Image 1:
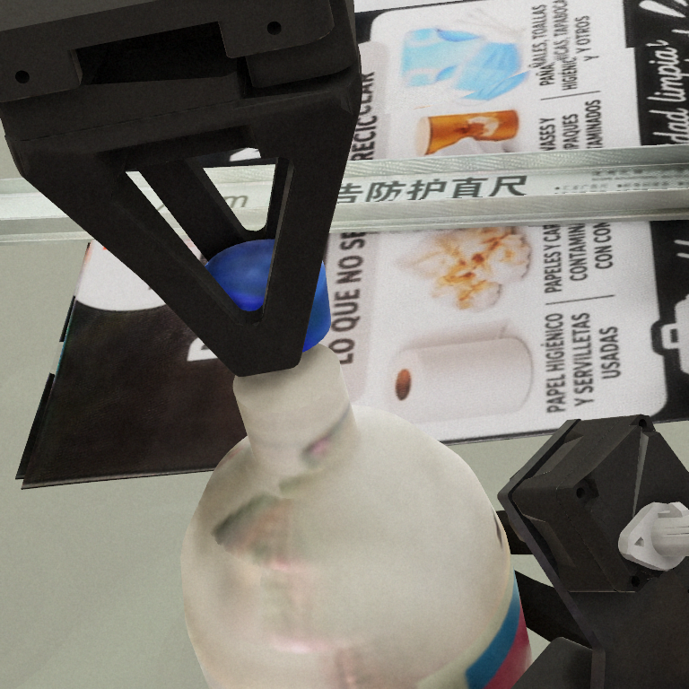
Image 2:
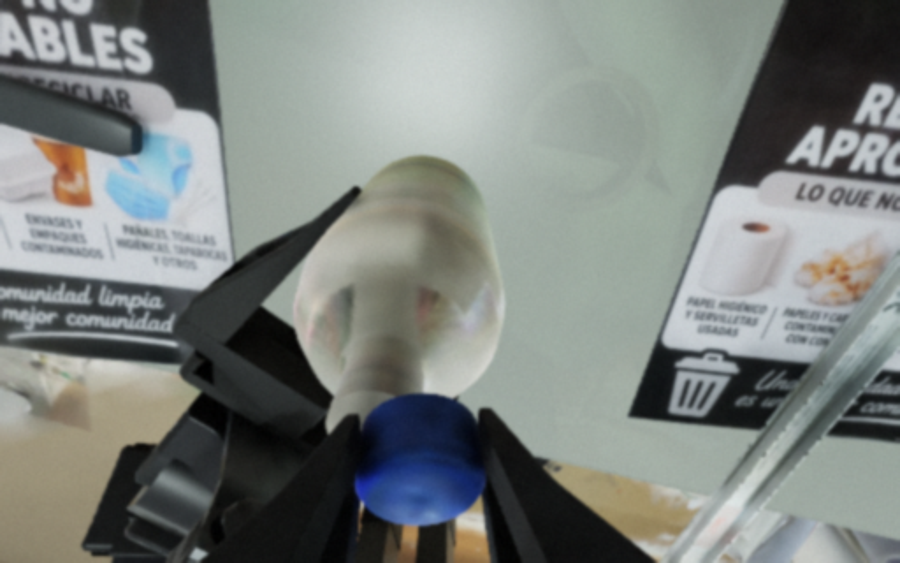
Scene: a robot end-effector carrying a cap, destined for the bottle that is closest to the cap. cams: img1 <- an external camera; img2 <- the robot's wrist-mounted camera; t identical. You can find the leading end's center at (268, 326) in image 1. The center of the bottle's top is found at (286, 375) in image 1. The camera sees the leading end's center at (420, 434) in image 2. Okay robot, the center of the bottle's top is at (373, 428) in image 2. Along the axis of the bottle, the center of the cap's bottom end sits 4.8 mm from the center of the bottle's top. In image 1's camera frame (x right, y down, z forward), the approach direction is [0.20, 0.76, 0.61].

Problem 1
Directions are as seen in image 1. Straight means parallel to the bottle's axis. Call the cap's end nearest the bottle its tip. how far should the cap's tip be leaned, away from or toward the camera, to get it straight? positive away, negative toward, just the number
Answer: +4.0°
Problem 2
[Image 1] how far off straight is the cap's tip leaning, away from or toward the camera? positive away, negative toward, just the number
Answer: -4.0°
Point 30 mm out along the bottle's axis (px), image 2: (345, 542)
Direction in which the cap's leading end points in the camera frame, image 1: [0.10, 0.83, 0.55]
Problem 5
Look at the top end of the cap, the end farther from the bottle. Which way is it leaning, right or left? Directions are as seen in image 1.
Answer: Right
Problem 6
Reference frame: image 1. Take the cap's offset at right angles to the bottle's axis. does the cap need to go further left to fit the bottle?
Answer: no
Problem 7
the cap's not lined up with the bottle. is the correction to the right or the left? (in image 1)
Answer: to the right
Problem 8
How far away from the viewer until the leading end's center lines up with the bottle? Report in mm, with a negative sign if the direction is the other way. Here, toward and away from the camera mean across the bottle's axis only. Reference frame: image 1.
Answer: -13
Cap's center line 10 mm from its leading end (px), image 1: (262, 288)
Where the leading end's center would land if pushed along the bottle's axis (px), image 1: (273, 342)
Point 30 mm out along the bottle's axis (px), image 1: (254, 267)
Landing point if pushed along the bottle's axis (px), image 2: (421, 420)
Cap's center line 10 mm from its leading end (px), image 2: (420, 471)
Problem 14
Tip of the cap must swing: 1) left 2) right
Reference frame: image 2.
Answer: 2
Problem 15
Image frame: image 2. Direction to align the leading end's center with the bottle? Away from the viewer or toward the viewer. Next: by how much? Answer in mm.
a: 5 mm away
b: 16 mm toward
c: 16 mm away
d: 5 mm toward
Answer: a
